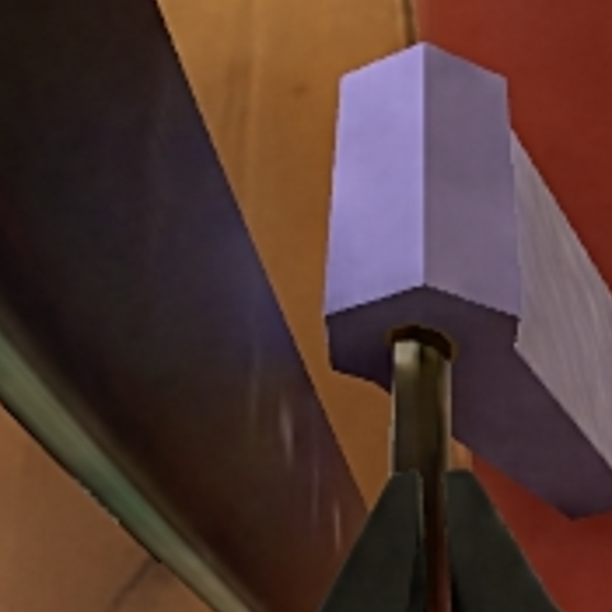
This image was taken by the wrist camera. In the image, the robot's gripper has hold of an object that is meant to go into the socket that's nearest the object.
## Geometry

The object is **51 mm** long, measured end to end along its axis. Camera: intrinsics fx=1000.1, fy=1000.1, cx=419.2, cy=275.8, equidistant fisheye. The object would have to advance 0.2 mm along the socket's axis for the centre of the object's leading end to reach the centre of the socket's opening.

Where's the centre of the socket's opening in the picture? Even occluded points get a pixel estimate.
[422, 345]
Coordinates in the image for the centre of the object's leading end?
[421, 355]
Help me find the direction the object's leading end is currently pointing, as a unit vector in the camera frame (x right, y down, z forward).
[0.00, -0.80, 0.60]
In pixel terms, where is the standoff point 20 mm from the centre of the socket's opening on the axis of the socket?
[421, 488]
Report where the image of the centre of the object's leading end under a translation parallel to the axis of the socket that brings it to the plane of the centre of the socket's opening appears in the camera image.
[421, 353]
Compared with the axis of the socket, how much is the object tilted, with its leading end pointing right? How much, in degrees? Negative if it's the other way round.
0
